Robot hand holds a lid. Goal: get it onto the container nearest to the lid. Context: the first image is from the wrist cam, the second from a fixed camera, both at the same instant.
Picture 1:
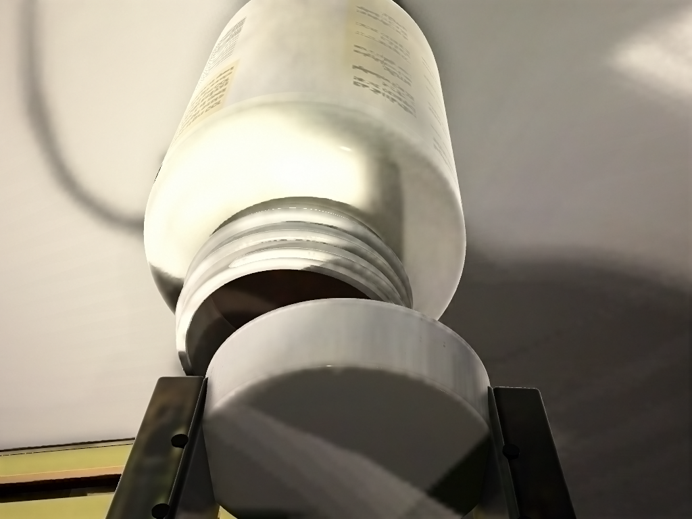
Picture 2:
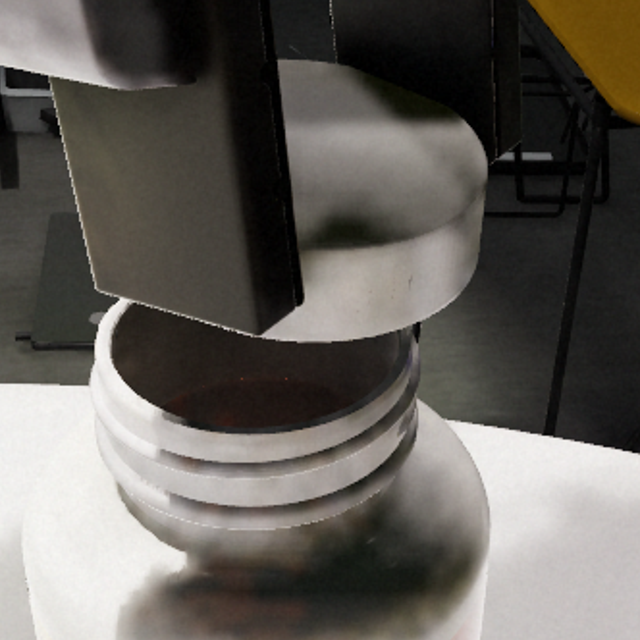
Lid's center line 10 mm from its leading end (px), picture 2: (305, 155)
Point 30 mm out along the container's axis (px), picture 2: (247, 90)
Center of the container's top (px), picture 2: (254, 336)
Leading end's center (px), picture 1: (347, 401)
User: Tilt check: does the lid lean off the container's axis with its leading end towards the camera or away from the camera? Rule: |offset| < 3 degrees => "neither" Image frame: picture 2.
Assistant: neither
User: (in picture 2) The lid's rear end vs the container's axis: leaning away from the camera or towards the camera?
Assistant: Towards
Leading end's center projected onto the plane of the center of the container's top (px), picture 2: (301, 301)
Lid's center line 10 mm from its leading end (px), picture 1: (345, 460)
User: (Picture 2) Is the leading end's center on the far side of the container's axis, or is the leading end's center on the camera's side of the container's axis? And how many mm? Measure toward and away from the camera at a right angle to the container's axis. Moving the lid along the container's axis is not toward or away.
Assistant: 6.7 mm to the far side
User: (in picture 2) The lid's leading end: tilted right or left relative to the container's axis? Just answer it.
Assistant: Left
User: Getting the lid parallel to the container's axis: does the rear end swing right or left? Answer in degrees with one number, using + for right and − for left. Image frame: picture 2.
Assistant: -3
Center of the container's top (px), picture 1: (291, 353)
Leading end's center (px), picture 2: (301, 232)
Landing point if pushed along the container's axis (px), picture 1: (348, 356)
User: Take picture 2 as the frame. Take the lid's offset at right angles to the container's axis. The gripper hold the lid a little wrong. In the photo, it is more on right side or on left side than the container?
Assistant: Right side
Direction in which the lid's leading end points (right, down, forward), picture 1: [0.03, -0.64, 0.77]
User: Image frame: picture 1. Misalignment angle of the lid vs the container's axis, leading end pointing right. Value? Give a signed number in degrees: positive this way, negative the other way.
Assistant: 0
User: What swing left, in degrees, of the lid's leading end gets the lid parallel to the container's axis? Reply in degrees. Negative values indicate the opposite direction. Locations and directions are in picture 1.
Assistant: 0
